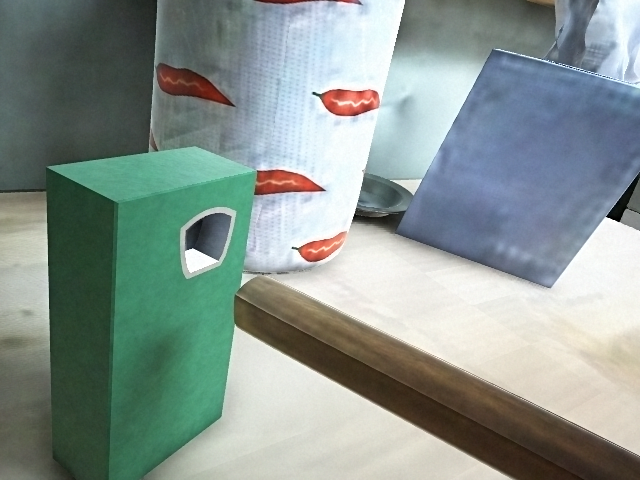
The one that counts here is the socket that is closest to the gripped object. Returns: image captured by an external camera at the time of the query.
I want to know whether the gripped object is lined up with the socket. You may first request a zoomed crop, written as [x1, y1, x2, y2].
[50, 60, 400, 410]
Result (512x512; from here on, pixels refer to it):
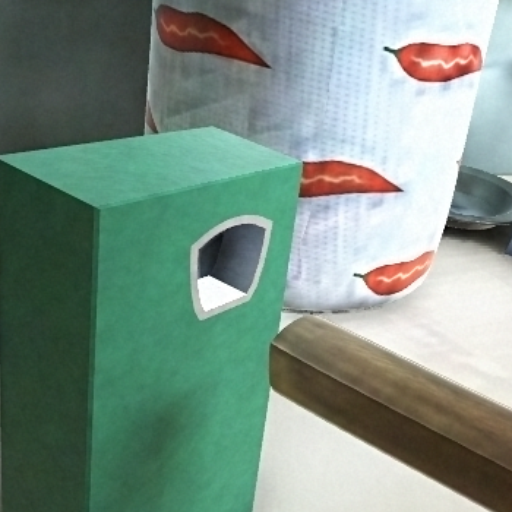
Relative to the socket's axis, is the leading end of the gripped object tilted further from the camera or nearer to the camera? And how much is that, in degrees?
1 degree nearer
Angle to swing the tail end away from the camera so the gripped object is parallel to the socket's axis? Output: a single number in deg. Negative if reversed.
-1
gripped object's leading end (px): (290, 349)
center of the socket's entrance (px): (230, 264)
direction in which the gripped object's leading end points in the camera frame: [-0.83, -0.36, 0.42]
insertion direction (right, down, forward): [-0.83, -0.36, 0.43]
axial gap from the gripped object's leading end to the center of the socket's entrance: 20.0 mm
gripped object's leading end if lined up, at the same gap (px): (311, 305)
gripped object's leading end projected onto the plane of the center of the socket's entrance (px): (210, 306)
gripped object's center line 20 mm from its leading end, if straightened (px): (381, 397)
